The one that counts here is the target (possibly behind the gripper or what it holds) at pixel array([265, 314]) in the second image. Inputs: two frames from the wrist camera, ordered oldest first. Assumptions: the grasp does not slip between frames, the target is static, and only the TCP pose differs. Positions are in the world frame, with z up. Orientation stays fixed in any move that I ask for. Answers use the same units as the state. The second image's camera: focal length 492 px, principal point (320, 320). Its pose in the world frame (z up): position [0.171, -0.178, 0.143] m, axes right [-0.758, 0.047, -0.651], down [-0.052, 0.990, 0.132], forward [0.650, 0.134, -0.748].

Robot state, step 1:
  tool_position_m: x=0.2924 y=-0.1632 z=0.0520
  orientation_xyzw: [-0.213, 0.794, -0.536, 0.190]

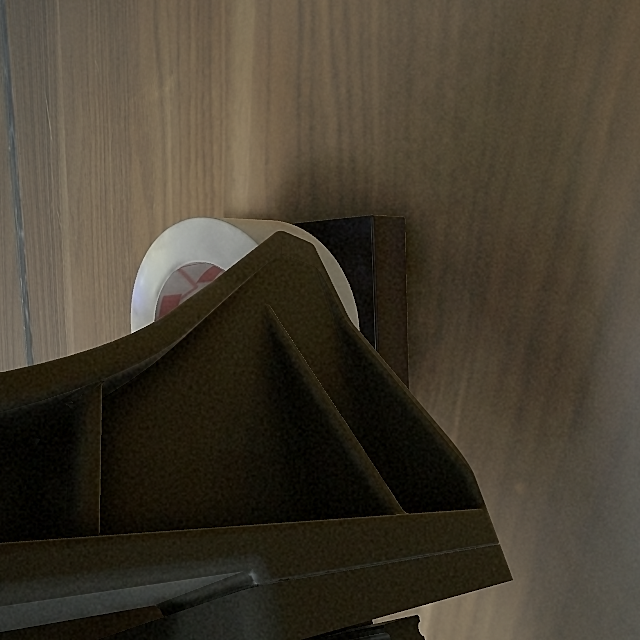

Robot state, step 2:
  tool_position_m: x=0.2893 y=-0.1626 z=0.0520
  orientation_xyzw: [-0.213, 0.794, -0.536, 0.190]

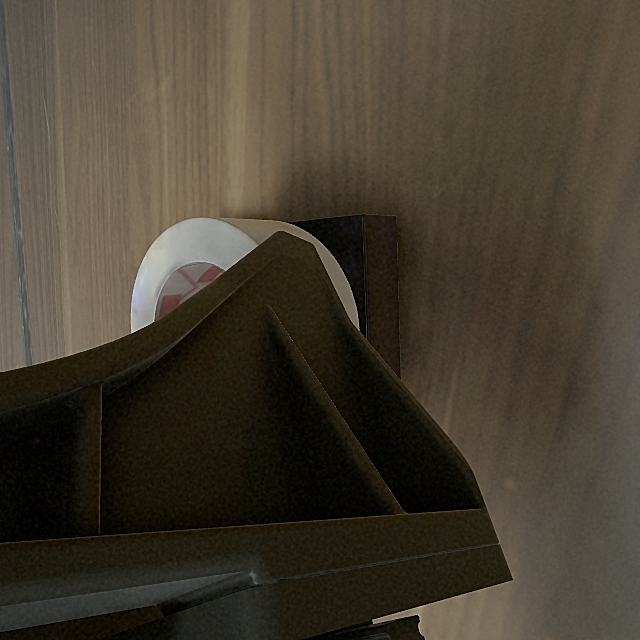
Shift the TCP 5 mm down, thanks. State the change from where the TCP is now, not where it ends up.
x=0.0000 y=0.0000 z=-0.0050
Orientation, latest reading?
[-0.213, 0.794, -0.536, 0.190]
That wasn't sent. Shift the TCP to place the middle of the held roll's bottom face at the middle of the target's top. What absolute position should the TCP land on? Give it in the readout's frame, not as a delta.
x=0.3088 y=-0.1636 z=0.0355
